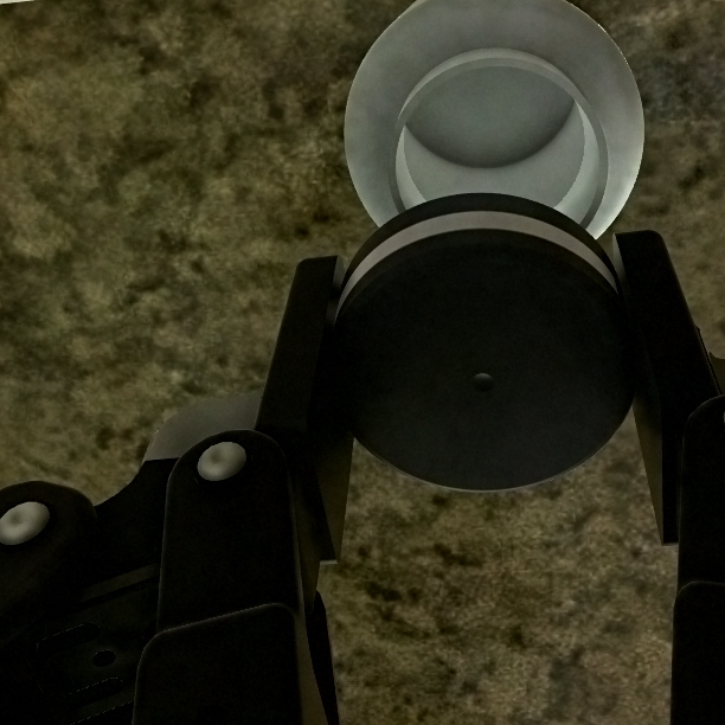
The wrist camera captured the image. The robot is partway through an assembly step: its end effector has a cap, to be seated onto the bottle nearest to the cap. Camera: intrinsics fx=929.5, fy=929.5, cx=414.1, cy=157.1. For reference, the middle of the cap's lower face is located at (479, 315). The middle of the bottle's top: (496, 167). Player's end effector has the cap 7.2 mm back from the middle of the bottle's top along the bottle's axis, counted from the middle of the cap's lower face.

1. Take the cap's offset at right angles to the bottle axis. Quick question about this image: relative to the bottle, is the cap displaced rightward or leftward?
It's displaced leftward.
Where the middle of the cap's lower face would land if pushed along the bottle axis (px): (479, 296)
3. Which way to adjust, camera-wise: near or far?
Near.
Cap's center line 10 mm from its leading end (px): (481, 360)
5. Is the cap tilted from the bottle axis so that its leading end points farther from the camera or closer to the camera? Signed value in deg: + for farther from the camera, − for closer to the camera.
-14
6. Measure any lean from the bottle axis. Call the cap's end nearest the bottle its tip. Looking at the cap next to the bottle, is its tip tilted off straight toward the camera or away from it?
Its tip is tilted off toward the camera.
